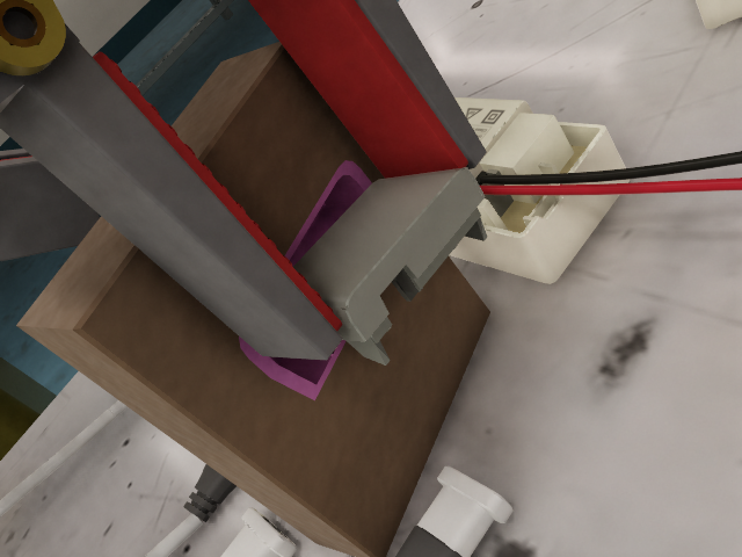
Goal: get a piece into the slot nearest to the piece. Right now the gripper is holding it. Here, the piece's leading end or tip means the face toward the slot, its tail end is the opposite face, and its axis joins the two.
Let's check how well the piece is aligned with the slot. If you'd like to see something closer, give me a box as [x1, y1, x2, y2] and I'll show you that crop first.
[200, 130, 590, 520]
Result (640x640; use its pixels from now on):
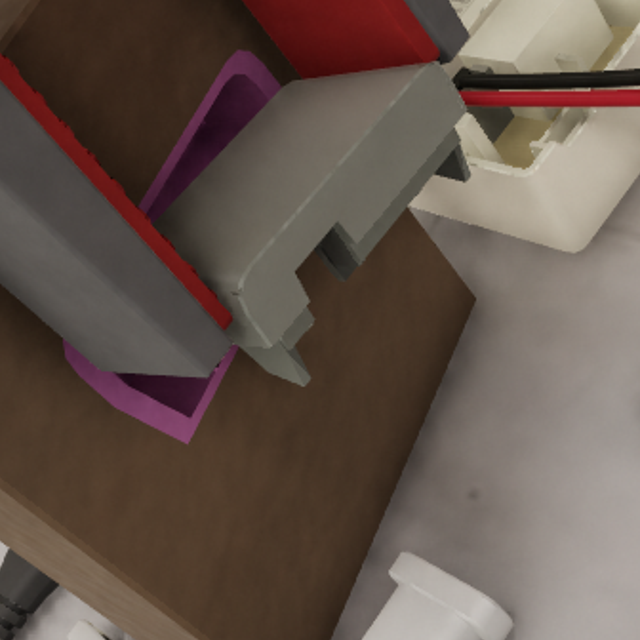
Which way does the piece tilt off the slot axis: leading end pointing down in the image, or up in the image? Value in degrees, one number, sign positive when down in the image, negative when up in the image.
-1
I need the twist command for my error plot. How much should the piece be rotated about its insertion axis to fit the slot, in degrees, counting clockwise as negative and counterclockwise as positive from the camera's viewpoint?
10°
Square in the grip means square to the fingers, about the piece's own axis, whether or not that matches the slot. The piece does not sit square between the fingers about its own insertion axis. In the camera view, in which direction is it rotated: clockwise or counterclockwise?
Clockwise
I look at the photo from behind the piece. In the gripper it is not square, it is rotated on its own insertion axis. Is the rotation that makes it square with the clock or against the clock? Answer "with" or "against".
against
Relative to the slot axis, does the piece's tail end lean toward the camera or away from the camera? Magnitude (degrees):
toward, 7°
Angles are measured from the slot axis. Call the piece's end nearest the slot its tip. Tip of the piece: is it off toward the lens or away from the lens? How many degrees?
Away from the lens, 7°
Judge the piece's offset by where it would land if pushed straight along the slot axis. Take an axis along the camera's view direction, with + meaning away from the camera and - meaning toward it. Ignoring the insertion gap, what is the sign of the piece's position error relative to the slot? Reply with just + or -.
-
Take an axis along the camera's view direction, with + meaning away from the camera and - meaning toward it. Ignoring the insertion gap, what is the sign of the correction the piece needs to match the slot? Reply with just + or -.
+
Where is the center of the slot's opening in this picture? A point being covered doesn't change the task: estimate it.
[210, 243]
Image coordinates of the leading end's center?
[239, 222]
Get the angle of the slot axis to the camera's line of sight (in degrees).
44°
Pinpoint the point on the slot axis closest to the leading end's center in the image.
[247, 242]
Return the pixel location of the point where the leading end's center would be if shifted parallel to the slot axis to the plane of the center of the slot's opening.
[202, 223]
